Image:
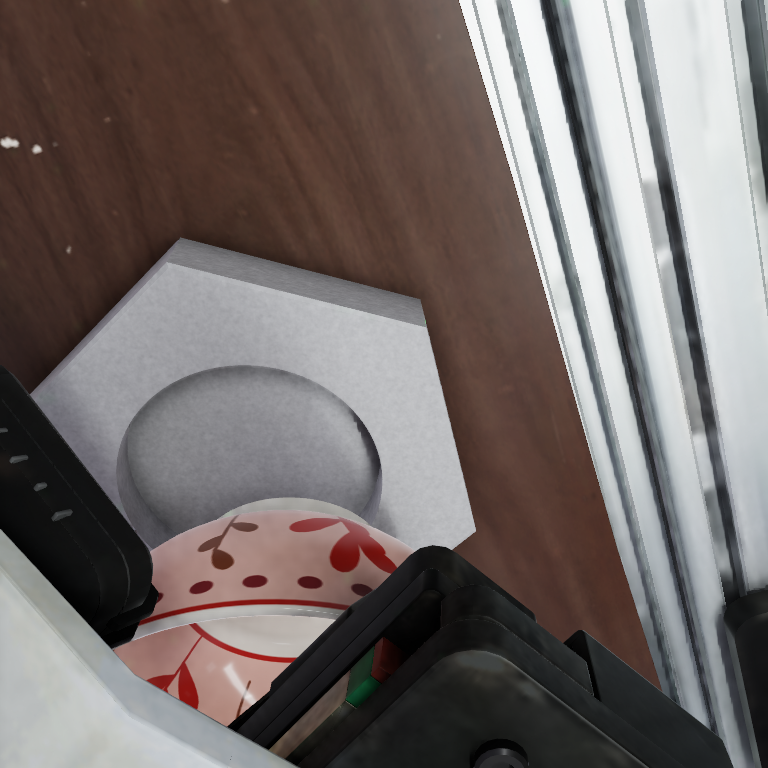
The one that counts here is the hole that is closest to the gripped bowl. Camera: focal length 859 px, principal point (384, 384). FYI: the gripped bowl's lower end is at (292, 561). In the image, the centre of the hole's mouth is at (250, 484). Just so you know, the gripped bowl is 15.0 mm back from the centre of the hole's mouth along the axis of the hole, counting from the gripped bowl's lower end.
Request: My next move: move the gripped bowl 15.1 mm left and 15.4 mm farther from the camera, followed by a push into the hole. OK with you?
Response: Not yet. That move goes the wrong way. Swing the gripped bowl's rear end 12.9° closer to the camera, pivoting on its leading end. Move the gripped bowl 15.1 mm left and 15.4 mm closer to the camera. Then guide it straight in.
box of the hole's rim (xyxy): [116, 365, 382, 587]
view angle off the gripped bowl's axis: 51.6°
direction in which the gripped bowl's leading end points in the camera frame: [-0.03, -0.64, 0.77]
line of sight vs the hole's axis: 34.0°
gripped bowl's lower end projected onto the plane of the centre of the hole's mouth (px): (295, 530)
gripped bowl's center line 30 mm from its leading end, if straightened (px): (286, 634)
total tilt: 13.0°
